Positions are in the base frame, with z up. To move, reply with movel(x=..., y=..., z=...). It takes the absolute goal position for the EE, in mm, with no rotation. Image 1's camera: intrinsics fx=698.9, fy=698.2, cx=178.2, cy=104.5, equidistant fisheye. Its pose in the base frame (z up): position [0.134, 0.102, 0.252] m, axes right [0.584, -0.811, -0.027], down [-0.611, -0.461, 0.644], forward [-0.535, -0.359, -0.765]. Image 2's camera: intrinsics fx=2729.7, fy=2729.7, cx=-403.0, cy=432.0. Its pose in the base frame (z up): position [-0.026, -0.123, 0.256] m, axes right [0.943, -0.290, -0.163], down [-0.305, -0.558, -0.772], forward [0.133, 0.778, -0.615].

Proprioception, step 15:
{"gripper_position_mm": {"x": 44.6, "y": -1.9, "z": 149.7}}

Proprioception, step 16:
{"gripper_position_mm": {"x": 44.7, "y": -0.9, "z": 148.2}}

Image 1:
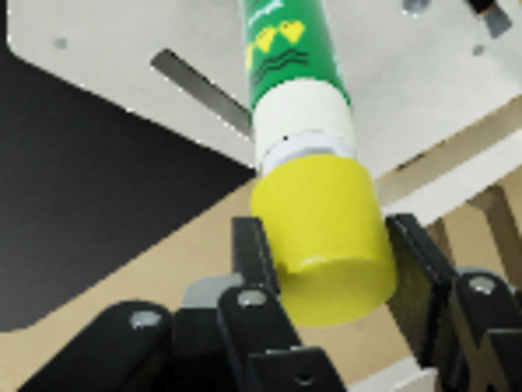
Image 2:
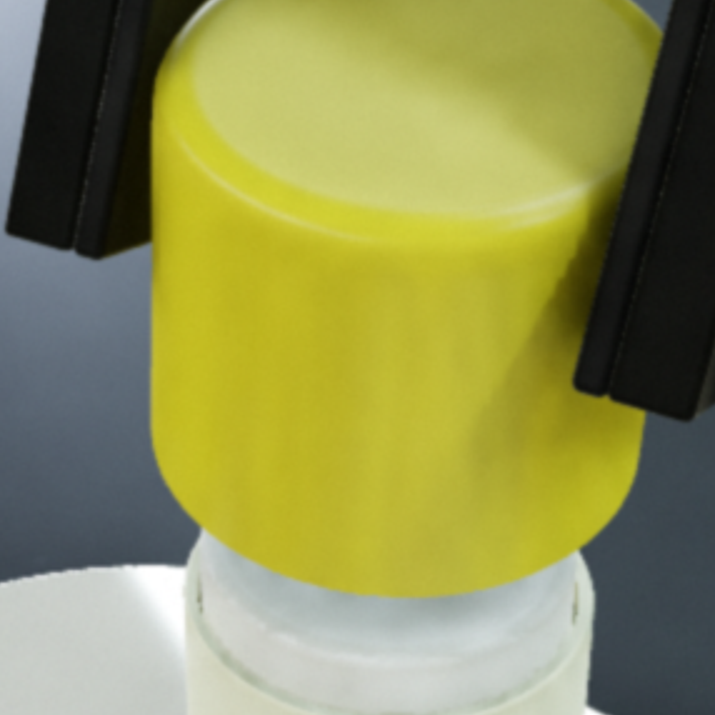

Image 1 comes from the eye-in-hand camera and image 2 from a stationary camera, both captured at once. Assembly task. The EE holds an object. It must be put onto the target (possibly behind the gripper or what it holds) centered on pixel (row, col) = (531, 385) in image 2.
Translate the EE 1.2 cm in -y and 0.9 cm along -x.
movel(x=35.7, y=-12.9, z=148.2)
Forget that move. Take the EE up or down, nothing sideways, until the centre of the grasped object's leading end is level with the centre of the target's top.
movel(x=44.7, y=-0.9, z=141.1)
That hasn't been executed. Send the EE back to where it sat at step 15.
movel(x=44.6, y=-1.9, z=149.7)
